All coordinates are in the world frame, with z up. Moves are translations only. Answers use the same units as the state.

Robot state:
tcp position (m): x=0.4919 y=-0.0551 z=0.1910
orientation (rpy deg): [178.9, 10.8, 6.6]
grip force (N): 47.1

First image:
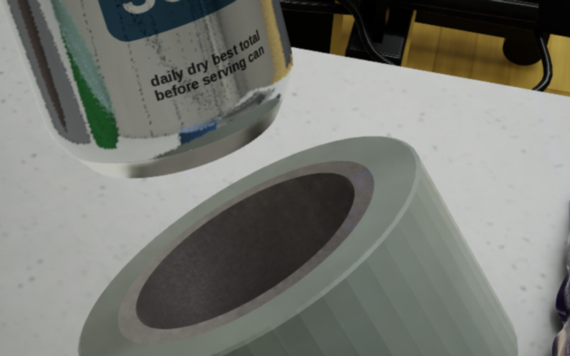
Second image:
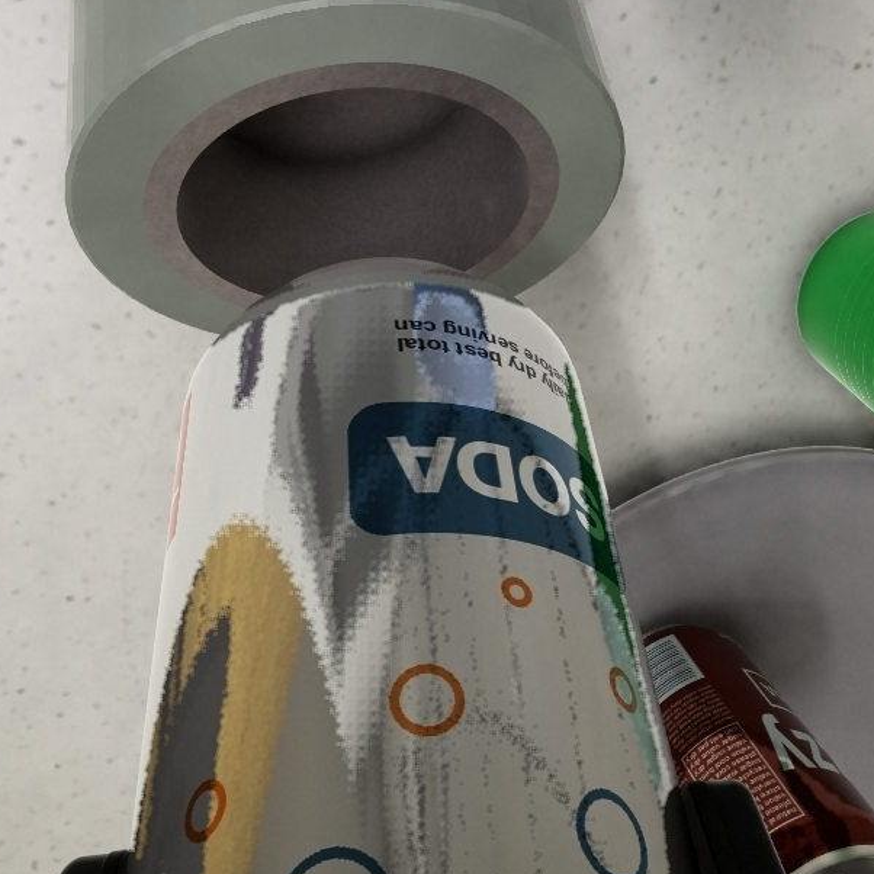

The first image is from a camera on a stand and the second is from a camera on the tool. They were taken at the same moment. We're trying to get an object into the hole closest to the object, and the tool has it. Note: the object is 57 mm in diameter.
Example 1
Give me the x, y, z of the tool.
x=0.4919 y=-0.0551 z=0.1910
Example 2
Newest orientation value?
[178.9, 10.8, 6.6]
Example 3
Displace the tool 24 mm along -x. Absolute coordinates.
x=0.4679 y=-0.0551 z=0.1910
